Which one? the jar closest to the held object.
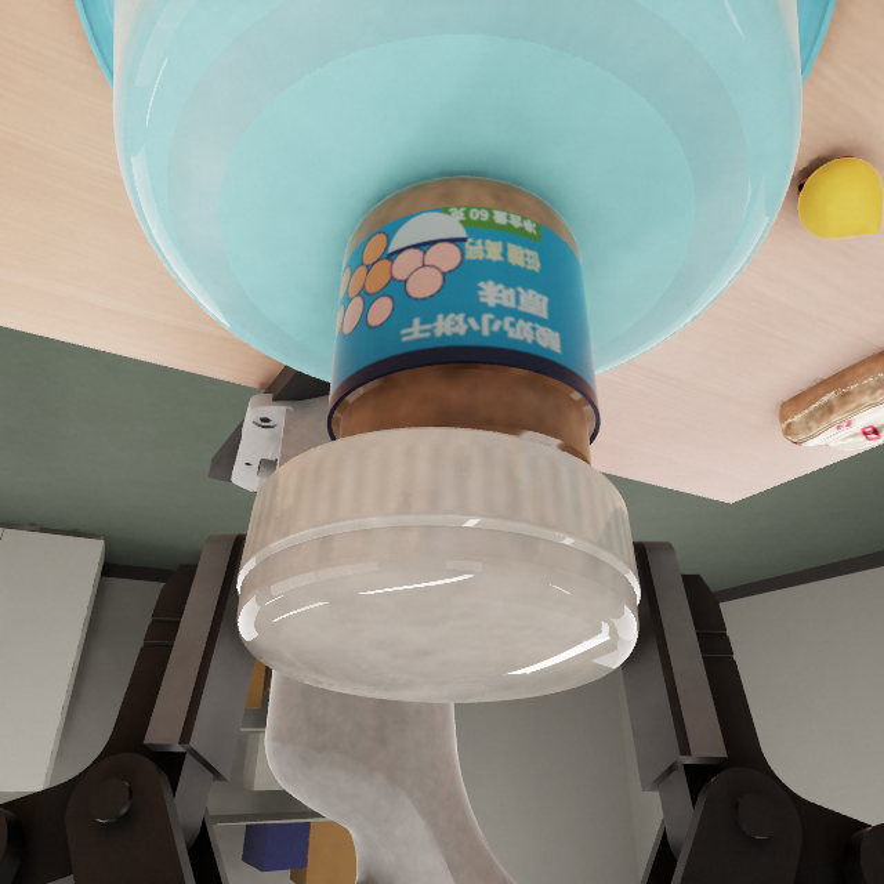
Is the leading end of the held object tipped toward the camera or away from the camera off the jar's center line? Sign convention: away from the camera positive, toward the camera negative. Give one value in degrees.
9.2
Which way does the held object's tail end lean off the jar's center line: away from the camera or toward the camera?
toward
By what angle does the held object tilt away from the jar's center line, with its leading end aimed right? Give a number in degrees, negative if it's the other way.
0.8
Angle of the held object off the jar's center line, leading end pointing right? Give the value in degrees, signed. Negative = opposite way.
0.8
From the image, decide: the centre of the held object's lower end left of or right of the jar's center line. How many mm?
left, 5.1 mm
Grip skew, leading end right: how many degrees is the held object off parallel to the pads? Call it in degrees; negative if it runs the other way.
0.0
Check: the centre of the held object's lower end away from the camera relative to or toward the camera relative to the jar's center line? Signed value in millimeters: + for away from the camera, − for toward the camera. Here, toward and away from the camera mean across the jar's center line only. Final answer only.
-26.0
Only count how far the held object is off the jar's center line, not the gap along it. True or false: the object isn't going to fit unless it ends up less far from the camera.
False
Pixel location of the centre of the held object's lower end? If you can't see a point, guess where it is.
(440,533)
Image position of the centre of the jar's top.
(463,482)
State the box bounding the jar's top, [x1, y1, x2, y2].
[335, 424, 592, 523]
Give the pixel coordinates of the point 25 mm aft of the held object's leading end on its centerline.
(436,665)
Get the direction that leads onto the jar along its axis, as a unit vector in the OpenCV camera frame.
[0.00, -0.90, 0.44]
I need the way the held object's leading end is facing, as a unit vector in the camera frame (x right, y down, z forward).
[0.02, -0.82, 0.57]
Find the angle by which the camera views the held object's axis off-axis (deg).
63.3 degrees
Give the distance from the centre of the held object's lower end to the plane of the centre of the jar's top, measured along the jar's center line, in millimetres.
21.0 mm
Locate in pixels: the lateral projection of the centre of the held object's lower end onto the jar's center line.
(464,567)
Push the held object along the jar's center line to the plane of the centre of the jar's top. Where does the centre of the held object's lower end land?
(440,435)
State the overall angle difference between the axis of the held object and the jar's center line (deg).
9.2 degrees
